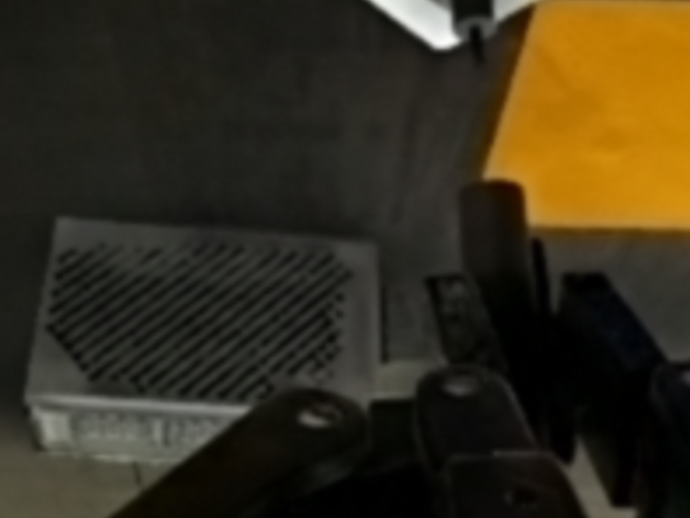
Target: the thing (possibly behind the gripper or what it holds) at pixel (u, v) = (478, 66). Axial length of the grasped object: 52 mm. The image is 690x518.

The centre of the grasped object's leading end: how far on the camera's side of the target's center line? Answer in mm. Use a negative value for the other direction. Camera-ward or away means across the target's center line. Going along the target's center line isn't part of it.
0
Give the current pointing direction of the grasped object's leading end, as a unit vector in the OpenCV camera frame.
[-0.02, -0.92, 0.39]
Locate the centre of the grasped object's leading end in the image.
(489,192)
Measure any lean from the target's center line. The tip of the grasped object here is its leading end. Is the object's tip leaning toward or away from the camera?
It's leaning toward the camera.
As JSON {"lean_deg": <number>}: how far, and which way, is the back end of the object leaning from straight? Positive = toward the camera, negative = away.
{"lean_deg": -9}
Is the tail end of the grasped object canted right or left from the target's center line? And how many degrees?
0°
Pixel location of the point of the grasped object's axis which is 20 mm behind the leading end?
(499,296)
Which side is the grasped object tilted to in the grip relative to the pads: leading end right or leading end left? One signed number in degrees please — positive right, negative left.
0
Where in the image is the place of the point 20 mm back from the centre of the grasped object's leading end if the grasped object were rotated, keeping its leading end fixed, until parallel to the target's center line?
(498,289)
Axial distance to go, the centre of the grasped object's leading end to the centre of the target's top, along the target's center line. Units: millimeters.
30 mm
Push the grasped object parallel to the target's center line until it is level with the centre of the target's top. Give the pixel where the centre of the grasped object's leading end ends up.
(478,67)
